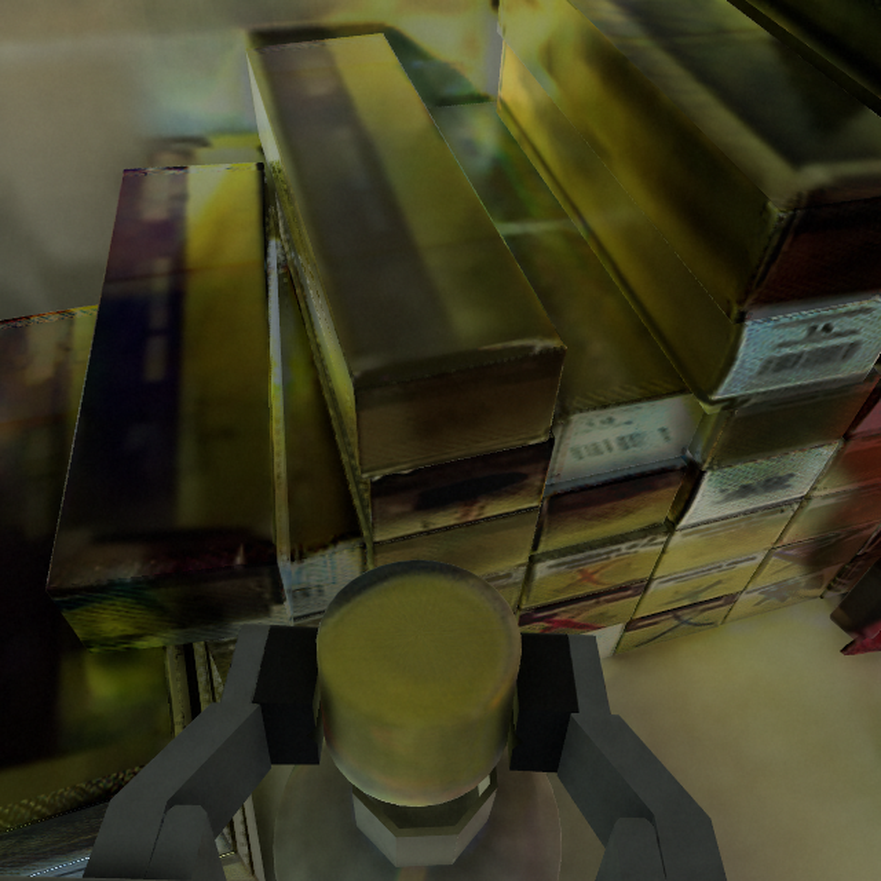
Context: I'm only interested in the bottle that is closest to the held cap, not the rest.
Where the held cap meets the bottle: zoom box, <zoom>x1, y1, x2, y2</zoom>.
<zoom>240, 501, 620, 881</zoom>
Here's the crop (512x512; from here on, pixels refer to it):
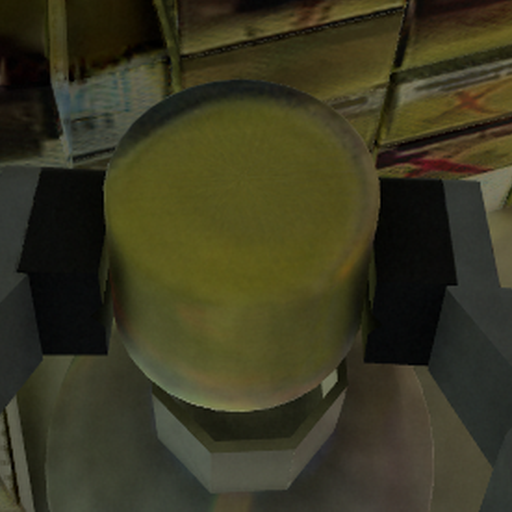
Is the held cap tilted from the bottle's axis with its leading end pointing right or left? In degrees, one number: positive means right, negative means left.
+1
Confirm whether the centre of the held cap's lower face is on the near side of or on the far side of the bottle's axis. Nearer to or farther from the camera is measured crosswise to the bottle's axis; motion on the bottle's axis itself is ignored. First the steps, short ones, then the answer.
Leading end at [238, 292], bottle at [248, 348]
Gap along the axis ≈ 7.2 mm
Pushed straight on, it lands at [237, 312]
Its miss has a component of 35.1 px to the far side
Scale that way ≈ 7.27 px/mm
Offset = 35.1 / 7.27 = 4.8 mm
Final answer: far side
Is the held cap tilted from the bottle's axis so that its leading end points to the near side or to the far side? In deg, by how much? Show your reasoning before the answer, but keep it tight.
Leading end at [238, 292]
20 mm back along its center line: [241, 201]
If it were straight, that would be at [241, 228]
The difference has a component of 27.9 px to the far side
At about 7.68 px/mm, that's 27.9 / 7.68 = 3.6 mm
Its upper end leans asin(3.6 / 20) = 10° that way, so its leading end points to the near side
Final answer: near side, 10°
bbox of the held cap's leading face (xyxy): [113, 189, 362, 416]
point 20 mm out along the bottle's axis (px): [253, 291]
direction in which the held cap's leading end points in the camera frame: [-0.04, 0.78, 0.62]
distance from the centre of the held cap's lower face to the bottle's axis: 5.2 mm
